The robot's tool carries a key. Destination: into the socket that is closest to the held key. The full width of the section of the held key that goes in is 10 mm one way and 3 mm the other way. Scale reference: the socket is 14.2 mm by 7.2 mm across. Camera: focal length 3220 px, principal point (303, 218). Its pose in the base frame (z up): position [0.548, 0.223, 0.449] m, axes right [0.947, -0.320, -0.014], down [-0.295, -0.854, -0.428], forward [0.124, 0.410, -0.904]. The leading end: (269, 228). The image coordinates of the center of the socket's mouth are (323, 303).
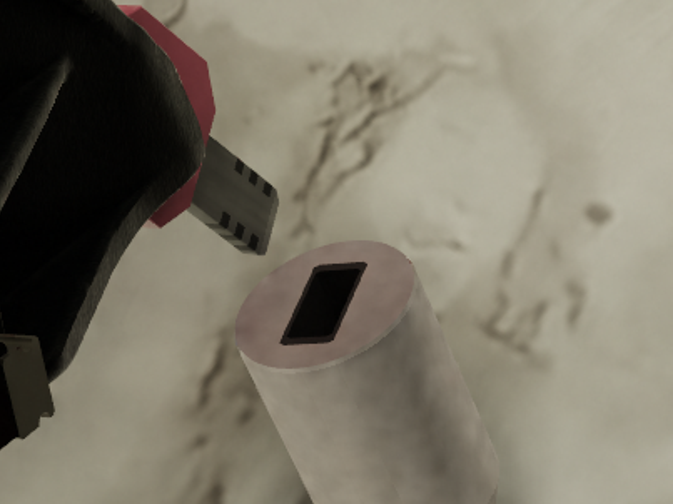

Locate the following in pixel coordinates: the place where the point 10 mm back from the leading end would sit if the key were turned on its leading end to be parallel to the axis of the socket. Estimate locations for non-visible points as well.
(243, 174)

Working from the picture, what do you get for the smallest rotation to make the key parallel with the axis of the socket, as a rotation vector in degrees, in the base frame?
[-21, 12, -12]

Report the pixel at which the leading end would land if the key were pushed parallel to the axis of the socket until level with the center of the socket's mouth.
(304, 304)

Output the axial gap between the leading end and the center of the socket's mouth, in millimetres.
14

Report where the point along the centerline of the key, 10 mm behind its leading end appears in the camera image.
(234, 201)

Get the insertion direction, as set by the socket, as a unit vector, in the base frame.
[0.18, -0.53, -0.83]

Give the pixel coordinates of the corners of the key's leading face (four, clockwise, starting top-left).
(270, 198), (283, 198), (268, 259), (255, 258)

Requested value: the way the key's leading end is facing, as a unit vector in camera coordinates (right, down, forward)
[0.47, 0.38, 0.80]

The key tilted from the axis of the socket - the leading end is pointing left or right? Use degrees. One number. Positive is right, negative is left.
16

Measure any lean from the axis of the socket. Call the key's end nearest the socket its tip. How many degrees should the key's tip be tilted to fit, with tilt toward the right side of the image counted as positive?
-16°

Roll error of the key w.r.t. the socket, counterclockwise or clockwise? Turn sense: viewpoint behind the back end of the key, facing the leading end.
clockwise

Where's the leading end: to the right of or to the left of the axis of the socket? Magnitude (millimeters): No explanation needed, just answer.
2 mm left

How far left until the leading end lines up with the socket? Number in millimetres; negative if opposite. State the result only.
-2

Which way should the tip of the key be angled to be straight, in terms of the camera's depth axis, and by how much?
Toward the camera, 22°

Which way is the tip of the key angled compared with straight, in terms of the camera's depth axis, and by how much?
Away from the camera, 22°

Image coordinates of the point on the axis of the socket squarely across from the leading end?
(288, 227)
